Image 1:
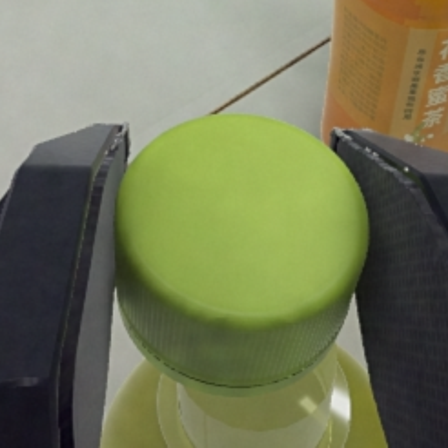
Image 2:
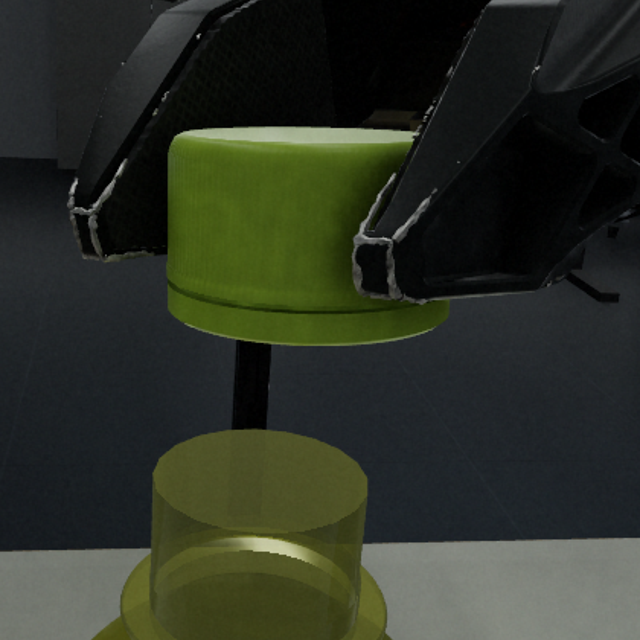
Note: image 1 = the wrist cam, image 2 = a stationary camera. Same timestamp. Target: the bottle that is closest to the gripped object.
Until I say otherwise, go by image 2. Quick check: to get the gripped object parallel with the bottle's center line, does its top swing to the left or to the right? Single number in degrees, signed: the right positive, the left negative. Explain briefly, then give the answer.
Bottom at (307, 309)
10 mm back along its center line: (309, 215)
If it were straight, that would be at (314, 216)
The difference has a component of 4.8 px to the left
At about 9.75 px/mm, that's 4.8 / 9.75 = 0.5 mm
Its top leans asin(0.5 / 10) = 3° that way, so its bottom points to the right
Answer: 3
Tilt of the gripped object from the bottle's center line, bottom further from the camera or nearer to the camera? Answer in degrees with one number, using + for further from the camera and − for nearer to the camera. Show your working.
Bottom at (307, 309)
10 mm back along its center line: (309, 215)
If it were straight, that would be at (314, 216)
The difference has a component of 1.8 px further from the camera
At about 2.16 px/mm, that's 1.8 / 2.16 = 0.8 mm
Its top leans asin(0.8 / 10) = 5° that way, so its bottom points nearer to the camera
Answer: -5
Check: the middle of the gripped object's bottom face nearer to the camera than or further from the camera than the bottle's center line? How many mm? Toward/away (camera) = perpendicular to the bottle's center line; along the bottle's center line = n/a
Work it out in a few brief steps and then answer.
Image 2: bottom at (307, 309), bottle at (260, 475)
Image 1: bottom at (230, 284), bottle at (255, 348)
Let g be the gap along the axis, d the offset away from image 2's camera, and s the offset to the right in image 2
s ≈ 3.8 mm
In image 2 it looks 17.5 mm out along the axis: 0.88 g + 0.47 d - 0.01 s = 17.5
In image 1 it looks 7.7 mm out along the axis: 0.46 g - 0.73 d - 0.5 s = 7.7
Solving: g = 20.2 mm, d = -0.4 mm
Answer: Nearer, 0.4 mm
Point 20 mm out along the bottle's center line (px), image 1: (257, 274)
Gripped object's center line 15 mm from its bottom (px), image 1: (240, 219)
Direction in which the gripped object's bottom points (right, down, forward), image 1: [-0.03, 0.69, 0.72]
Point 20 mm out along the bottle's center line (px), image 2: (271, 307)
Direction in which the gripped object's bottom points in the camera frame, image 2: [-0.01, 0.97, 0.24]
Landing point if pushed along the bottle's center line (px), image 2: (294, 479)
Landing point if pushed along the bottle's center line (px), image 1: (231, 358)
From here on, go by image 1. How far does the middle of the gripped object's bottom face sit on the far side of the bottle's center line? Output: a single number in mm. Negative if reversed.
-1.7
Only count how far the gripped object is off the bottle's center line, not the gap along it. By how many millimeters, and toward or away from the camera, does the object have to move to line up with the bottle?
1.7 mm away from the camera.
